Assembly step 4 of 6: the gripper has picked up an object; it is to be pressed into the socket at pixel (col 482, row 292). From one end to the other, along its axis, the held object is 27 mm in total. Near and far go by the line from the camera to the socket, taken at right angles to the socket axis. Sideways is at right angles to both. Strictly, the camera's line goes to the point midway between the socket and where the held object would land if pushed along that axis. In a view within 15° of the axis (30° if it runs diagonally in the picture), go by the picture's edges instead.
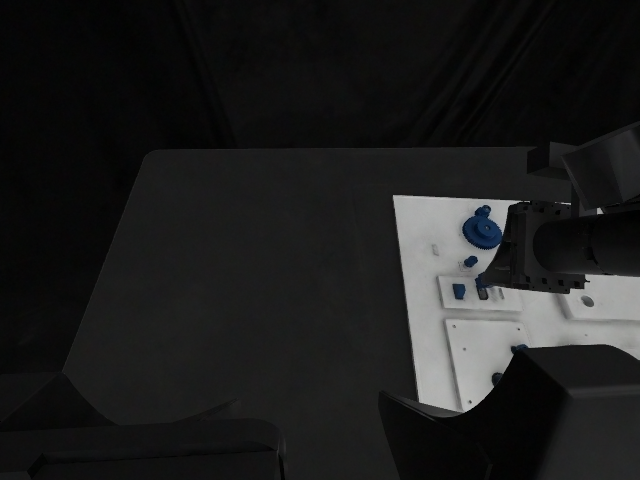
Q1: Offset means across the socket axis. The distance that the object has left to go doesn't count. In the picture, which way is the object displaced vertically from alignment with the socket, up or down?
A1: Up

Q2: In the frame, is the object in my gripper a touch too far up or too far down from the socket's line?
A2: up
